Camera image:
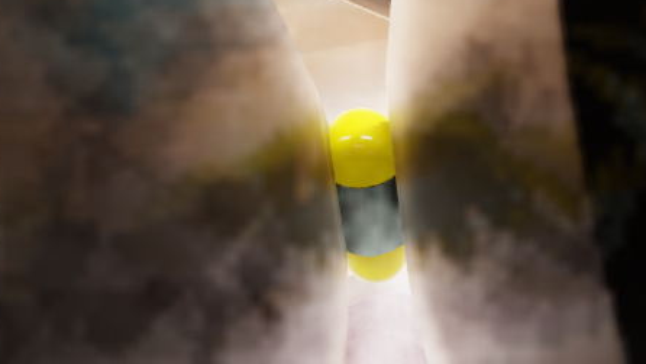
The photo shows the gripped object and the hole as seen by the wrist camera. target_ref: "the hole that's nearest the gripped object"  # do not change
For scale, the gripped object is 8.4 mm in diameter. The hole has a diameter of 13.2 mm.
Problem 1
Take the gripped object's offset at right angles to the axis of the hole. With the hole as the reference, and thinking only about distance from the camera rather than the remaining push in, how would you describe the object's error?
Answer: Further from the camera than the target

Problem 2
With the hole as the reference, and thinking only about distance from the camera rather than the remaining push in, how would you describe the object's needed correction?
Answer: Closer to the camera

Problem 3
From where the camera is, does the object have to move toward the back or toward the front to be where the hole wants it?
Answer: front
